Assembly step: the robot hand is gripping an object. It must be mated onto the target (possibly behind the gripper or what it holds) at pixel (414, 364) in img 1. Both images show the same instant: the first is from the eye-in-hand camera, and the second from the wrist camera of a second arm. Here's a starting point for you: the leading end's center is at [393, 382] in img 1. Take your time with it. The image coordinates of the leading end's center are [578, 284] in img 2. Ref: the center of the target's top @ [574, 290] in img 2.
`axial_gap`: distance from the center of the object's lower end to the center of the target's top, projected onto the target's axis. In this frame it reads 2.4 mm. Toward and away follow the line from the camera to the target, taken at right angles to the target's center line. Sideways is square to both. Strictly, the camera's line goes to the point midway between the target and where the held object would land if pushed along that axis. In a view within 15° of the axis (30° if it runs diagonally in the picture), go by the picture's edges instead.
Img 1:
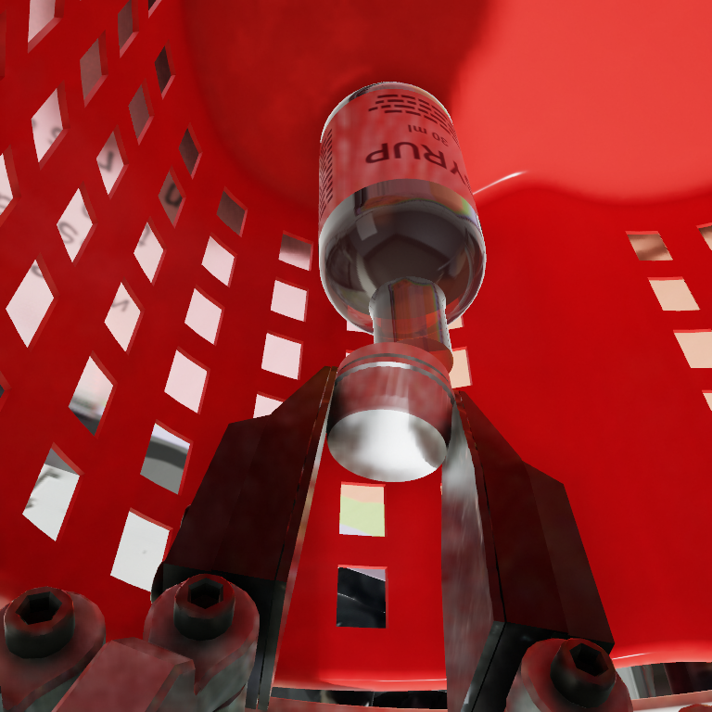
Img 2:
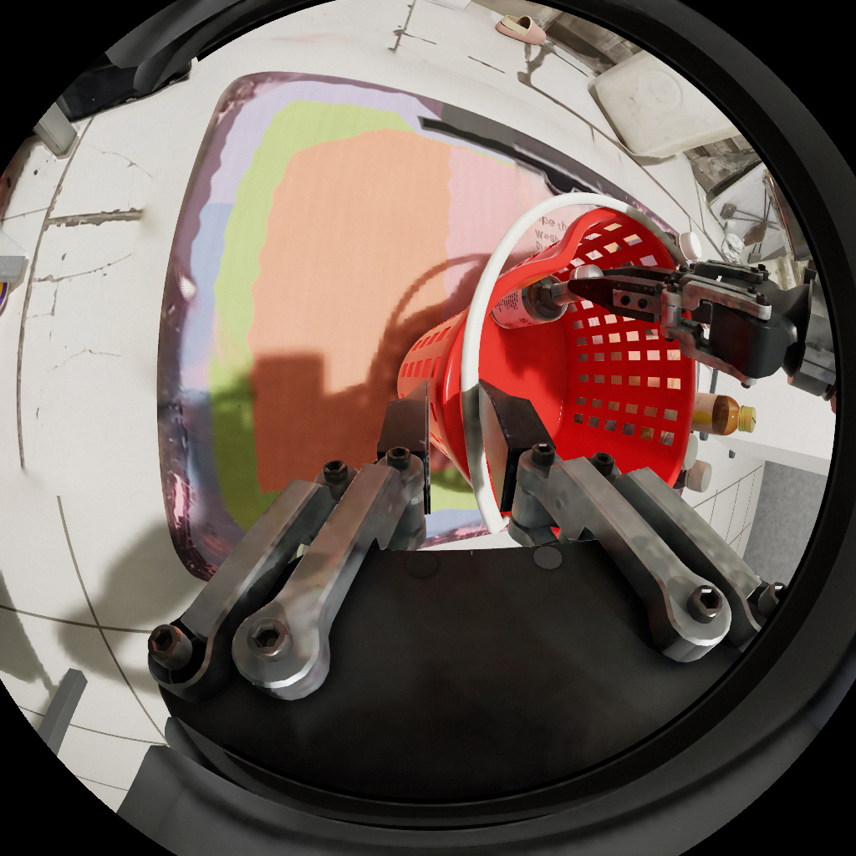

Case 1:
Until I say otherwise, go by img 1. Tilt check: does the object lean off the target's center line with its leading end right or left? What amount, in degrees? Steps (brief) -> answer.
Leading end at [393, 382]
10 mm back along its center line: [388, 424]
If it were straight, that would be at [397, 425]
The difference has a component of 8.0 px left
At about 5.75 px/mm, that's 8.0 / 5.75 = 1.4 mm
Its rear end leans asin(1.4 / 10) = 8° that way, so its leading end points right
Final answer: Right, 8°

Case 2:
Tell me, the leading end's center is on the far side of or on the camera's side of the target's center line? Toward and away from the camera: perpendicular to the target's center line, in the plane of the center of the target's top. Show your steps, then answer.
Img 1: leading end at [393, 382], target at [414, 364]
Img 2: leading end at [578, 284], target at [574, 290]
Let g be the gap along the axis, d the offset away from img 1's camera, and s the offset to the right in img 1
s ≈ -4.2 mm
In img 1 it looks 2.7 mm out along the axis: 0.74 g + 0.67 d + 0.02 s = 2.7
In img 2 it looks 4.0 mm out along the axis: 0.74 g - 0.26 d - 0.62 s = 4.0
Solving: g = 2.4 mm, d = 1.5 mm
Final answer: Far side

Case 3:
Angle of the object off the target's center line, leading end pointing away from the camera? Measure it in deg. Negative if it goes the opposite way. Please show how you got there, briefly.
Leading end at [393, 382]
10 mm back along its center line: [388, 424]
If it were straight, that would be at [397, 425]
The difference has a component of 1.4 px towards the camera
At about 3.48 px/mm, that's 1.4 / 3.48 = 0.4 mm
Its rear end leans asin(0.4 / 10) = 2° that way, so its leading end points away from the camera
Final answer: +2
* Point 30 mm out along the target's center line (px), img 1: [432, 508]
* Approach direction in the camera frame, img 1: [-0.03, -0.73, 0.68]
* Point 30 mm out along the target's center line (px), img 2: [609, 282]
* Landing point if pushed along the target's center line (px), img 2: [576, 285]
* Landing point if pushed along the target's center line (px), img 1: [392, 372]

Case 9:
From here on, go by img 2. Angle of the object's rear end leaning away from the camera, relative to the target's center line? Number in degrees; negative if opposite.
+8

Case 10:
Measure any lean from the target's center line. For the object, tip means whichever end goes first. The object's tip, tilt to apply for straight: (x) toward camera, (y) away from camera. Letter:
y
